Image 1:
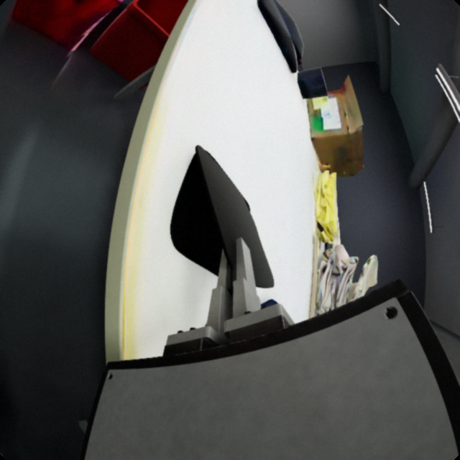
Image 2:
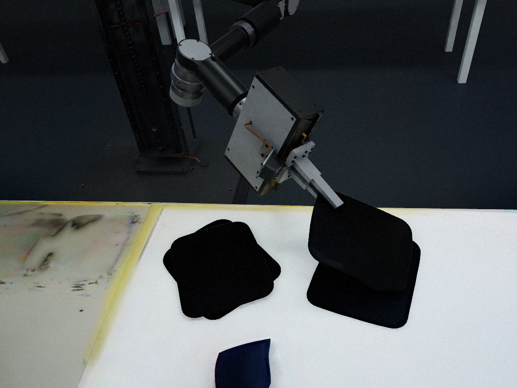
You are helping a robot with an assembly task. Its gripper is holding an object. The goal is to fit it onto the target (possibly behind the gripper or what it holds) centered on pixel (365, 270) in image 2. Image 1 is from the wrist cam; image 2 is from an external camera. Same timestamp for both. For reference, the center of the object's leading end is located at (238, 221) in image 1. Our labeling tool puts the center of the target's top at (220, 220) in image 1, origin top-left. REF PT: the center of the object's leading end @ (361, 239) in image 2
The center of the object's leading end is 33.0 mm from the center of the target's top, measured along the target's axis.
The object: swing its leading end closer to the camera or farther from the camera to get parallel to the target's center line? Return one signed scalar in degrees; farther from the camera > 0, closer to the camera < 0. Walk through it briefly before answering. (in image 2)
Leading end at (361, 239)
10 mm back along its center line: (365, 235)
If it were straight, that would be at (362, 234)
The difference has a component of 0.3 px closer to the camera
At about 0.62 px/mm, that's 0.3 / 0.62 = 0.5 mm
Its rear end leans asin(0.5 / 10) = 3° that way, so its leading end points farther from the camera
Answer: -3

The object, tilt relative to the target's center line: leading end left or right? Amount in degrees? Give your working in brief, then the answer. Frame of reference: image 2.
Leading end at (361, 239)
10 mm back along its center line: (365, 235)
If it were straight, that would be at (362, 234)
The difference has a component of 3.8 px right
At about 0.88 px/mm, that's 3.8 / 0.88 = 4.3 mm
Its rear end leans asin(4.3 / 10) = 25° that way, so its leading end points left
Answer: left, 25 degrees

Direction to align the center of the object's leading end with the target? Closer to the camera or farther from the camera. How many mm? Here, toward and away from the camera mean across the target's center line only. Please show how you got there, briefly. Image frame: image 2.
Image 2: leading end at (361, 239), target at (365, 270)
Image 1: leading end at (238, 221), target at (220, 220)
Let g be the gap along the axis, d the offset away from image 2's camera, and s the offset to the right in image 2
s ≈ -8.9 mm
In image 2 it looks 34.5 mm out along the axis: 0.62 g + 0.78 d + 0.01 s = 34.5
In image 1 it looks 17.0 mm out along the axis: 0.84 g - 0.5 d + 0.2 s = 17.0
Solving: g = 33.1 mm, d = 18.0 mm
Answer: closer, 18.0 mm
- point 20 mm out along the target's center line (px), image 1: (236, 219)
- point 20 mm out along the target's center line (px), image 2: (367, 259)
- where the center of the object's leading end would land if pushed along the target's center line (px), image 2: (359, 257)
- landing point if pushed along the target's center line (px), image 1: (210, 222)
